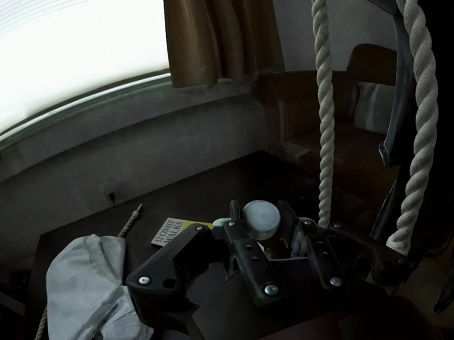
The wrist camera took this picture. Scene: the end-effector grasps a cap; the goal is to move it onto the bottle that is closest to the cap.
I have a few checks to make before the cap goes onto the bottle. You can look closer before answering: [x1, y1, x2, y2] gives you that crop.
[200, 190, 300, 290]
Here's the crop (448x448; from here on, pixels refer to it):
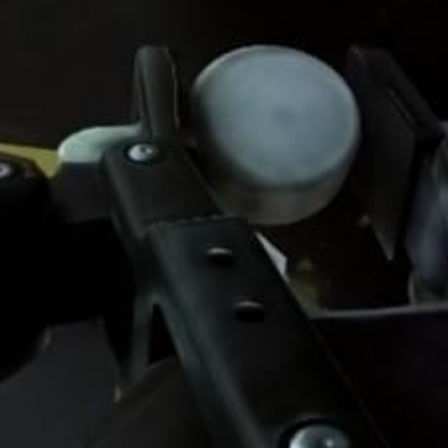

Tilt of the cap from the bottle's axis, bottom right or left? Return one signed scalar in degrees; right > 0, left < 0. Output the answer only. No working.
-10

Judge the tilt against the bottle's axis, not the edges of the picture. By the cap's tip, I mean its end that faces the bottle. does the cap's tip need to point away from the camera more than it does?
no

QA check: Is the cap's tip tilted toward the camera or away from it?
The tip is tilted 16° away from the camera.

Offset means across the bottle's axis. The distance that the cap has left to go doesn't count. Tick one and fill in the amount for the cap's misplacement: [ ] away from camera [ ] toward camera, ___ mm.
Toward camera, 1.6 mm

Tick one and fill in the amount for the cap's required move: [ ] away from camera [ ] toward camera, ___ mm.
Away from camera, 1.6 mm

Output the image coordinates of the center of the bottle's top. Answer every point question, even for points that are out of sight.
(226, 272)

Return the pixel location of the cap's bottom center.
(264, 150)

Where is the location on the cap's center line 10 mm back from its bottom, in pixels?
(273, 119)

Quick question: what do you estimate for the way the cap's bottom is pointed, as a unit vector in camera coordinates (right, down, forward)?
[-0.03, 0.71, 0.70]

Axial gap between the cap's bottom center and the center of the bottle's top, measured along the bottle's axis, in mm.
34.8 mm

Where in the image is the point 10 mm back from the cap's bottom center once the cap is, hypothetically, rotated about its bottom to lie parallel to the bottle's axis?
(261, 107)

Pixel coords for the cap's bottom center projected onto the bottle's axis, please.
(214, 148)

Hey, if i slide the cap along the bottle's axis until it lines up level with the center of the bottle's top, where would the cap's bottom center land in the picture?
(270, 275)

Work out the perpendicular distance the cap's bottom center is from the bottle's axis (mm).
8.8 mm
